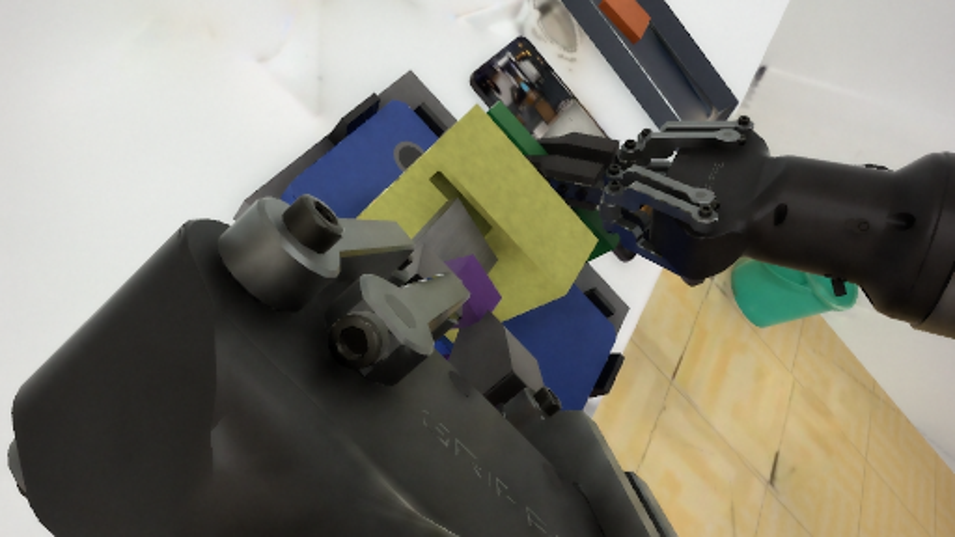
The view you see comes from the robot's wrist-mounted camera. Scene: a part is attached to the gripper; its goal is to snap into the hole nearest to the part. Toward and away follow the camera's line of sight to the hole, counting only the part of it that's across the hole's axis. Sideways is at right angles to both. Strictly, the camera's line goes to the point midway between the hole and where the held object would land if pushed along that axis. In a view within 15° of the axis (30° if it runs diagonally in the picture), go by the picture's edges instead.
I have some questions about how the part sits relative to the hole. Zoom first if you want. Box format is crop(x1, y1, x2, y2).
crop(400, 110, 590, 300)
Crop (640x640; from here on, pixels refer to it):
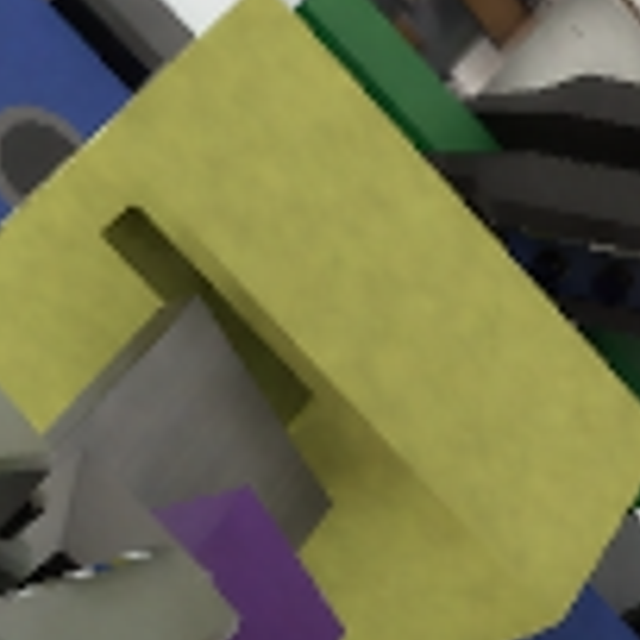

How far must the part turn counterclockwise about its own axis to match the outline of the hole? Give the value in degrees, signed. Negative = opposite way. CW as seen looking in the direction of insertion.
13.7

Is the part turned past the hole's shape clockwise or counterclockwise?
clockwise

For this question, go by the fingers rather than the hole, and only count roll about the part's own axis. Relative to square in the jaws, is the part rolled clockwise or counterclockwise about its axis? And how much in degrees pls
clockwise, 12.9 degrees

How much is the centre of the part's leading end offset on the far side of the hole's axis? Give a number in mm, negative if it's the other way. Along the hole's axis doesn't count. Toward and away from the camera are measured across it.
4

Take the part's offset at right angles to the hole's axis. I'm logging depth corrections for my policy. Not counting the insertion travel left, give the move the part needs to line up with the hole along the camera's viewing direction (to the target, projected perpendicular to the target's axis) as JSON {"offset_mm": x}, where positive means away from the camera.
{"offset_mm": -4}

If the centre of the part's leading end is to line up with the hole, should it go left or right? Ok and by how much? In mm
left, 8 mm

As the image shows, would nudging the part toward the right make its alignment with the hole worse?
Yes
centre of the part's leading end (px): (250, 405)
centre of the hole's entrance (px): (214, 321)
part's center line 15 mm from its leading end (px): (178, 492)
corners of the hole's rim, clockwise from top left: (98, 233), (134, 201), (329, 410), (288, 436)
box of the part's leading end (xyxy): [160, 289, 338, 513]
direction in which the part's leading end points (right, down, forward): [0.47, -0.61, 0.64]
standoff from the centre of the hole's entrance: 2 mm
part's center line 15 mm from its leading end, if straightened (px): (176, 495)
